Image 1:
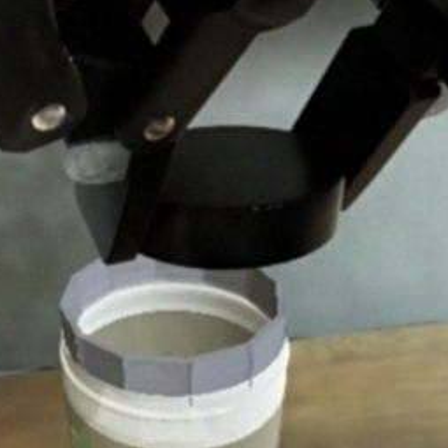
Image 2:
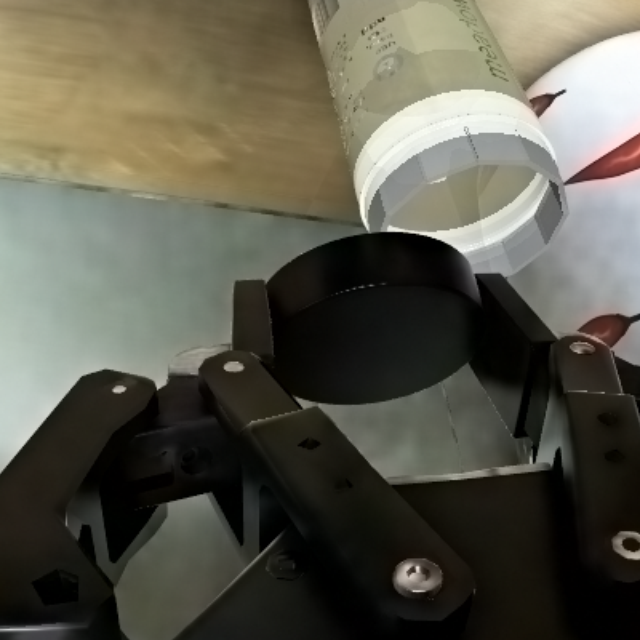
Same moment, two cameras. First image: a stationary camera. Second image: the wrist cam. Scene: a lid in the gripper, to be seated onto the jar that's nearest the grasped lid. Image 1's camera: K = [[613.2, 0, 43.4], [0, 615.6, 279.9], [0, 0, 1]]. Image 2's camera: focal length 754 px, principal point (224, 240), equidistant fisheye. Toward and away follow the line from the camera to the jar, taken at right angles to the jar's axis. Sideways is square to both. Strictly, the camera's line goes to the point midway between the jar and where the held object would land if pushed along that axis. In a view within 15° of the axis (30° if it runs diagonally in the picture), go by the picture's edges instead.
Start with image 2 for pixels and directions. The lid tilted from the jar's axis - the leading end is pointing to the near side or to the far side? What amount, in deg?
1 degree to the far side
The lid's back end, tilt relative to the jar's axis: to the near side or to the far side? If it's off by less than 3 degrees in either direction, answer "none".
none
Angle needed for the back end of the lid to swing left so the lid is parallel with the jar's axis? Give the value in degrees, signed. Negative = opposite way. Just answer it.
-1
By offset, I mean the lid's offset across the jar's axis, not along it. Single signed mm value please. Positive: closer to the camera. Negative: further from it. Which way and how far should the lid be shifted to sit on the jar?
9.9
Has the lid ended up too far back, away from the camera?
Yes
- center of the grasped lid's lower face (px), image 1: (218, 214)
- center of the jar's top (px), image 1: (169, 293)
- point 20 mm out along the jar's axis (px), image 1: (167, 201)
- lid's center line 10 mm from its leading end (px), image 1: (220, 174)
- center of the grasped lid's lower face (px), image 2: (366, 303)
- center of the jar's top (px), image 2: (474, 231)
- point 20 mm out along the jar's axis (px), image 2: (499, 307)
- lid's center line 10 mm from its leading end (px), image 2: (373, 340)
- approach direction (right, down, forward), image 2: [-0.06, -0.77, 0.64]
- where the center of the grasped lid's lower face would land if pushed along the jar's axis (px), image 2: (363, 289)
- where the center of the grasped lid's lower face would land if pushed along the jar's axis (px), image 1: (218, 230)
